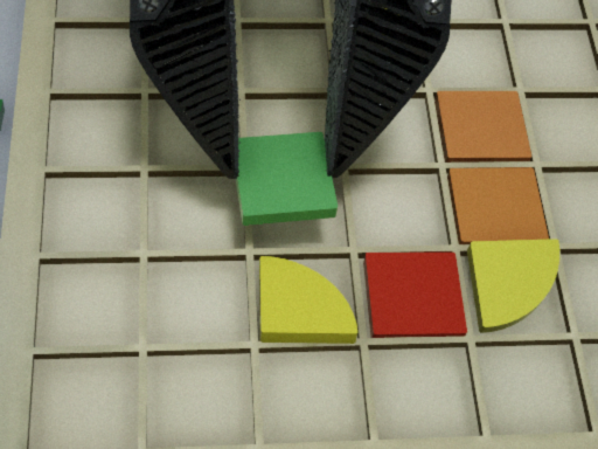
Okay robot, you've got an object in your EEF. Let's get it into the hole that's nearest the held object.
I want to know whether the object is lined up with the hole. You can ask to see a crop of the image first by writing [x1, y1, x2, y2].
[170, 70, 390, 290]
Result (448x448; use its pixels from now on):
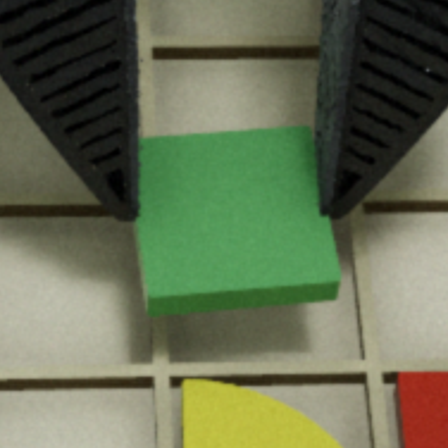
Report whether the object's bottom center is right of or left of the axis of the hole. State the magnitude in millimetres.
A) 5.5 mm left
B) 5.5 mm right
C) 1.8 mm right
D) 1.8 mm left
A
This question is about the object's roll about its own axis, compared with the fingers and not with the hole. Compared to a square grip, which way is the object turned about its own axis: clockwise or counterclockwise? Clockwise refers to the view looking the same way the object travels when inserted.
counterclockwise
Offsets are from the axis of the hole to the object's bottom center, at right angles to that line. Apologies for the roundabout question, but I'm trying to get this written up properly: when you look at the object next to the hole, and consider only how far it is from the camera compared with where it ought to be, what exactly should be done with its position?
Move it farther from the camera
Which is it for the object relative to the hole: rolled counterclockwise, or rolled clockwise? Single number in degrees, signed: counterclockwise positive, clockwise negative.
5
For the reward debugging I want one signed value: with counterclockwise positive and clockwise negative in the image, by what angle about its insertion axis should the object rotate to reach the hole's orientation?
-5°
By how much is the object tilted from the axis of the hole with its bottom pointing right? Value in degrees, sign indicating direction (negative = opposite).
0
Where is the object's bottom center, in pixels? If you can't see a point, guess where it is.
x=229, y=228
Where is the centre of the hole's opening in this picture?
x=260, y=280
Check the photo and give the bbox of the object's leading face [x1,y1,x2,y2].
[123, 145, 338, 316]
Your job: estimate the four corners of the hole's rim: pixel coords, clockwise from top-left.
x=159, y=202, x=349, y=201, x=366, y=361, x=167, y=364
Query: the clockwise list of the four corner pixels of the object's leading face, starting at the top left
x=123, y=159, x=306, y=145, x=338, y=300, x=147, y=316
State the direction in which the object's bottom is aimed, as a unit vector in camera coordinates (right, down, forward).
[-0.08, 0.53, 0.84]
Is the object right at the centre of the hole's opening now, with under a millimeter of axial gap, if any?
no
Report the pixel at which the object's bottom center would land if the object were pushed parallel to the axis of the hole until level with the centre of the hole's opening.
x=221, y=288
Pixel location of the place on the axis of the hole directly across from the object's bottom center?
x=269, y=220
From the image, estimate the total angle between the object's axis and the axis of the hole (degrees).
1°
